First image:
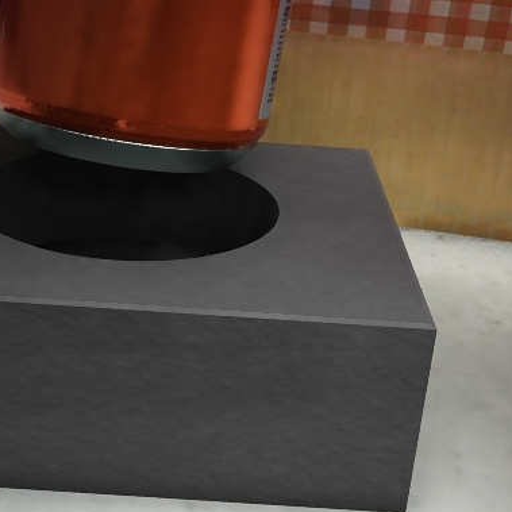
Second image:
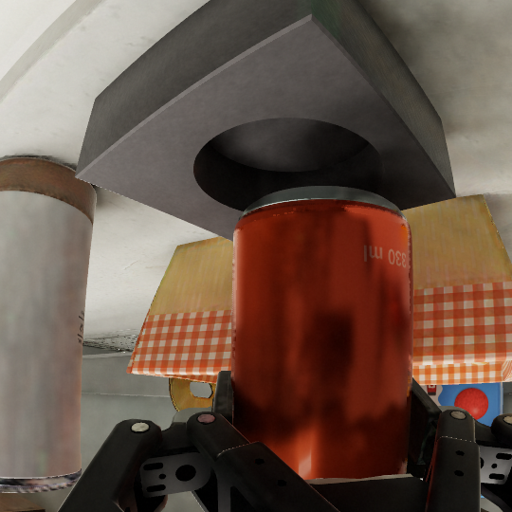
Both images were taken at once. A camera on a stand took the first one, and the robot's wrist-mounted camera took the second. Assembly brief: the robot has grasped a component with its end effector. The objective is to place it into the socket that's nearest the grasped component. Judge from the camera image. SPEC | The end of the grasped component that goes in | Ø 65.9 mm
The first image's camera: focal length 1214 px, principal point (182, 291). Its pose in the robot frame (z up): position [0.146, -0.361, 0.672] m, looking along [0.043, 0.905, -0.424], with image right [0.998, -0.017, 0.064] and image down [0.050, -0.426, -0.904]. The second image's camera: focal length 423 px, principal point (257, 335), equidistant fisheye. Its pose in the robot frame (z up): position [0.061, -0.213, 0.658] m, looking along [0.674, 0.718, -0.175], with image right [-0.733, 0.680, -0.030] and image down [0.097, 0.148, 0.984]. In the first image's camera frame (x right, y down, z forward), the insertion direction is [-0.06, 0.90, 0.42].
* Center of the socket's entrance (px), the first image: (125, 198)
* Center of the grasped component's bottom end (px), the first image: (118, 145)
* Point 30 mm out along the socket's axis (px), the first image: (131, 64)
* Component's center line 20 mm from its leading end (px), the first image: (132, 58)
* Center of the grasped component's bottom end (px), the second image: (322, 208)
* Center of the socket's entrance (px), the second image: (288, 176)
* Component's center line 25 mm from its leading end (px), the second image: (323, 273)
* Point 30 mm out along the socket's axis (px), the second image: (288, 254)
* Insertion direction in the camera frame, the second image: [0.03, -0.98, 0.17]
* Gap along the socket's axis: 6.5 mm
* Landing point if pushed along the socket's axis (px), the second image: (321, 193)
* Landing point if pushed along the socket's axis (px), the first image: (117, 171)
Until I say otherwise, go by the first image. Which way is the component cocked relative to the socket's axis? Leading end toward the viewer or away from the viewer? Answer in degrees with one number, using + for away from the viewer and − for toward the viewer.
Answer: -8
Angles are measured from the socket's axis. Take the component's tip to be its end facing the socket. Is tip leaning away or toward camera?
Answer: toward
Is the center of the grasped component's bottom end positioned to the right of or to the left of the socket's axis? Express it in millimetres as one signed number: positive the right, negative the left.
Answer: -2.1
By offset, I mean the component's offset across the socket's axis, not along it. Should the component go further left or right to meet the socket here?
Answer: right
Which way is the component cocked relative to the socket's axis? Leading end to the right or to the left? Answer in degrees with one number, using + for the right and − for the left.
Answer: -6
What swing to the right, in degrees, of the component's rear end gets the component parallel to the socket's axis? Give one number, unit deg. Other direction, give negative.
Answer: -6
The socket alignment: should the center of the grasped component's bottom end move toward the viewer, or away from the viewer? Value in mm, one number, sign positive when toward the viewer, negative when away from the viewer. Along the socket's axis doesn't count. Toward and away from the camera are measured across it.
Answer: 17.2
